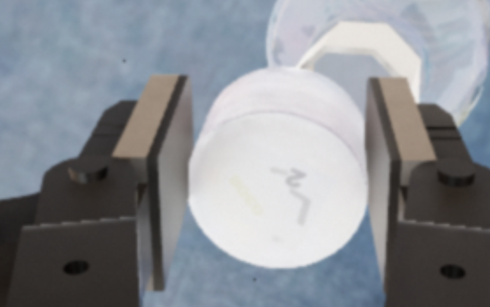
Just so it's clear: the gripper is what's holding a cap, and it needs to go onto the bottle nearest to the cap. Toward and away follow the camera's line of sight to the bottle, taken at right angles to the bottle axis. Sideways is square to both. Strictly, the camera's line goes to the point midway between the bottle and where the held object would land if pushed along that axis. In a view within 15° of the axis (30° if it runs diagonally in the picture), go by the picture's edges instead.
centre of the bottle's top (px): (347, 106)
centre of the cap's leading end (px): (286, 139)
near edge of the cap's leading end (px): (322, 72)
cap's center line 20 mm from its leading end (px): (276, 190)
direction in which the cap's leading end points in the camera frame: [0.08, -0.37, 0.92]
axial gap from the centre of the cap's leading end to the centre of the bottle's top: 8.9 mm
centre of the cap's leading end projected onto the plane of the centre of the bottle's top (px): (296, 122)
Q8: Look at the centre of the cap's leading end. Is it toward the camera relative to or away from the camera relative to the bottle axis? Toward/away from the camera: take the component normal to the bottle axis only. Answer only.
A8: away
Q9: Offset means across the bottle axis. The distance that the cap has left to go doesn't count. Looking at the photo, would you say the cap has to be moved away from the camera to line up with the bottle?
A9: No
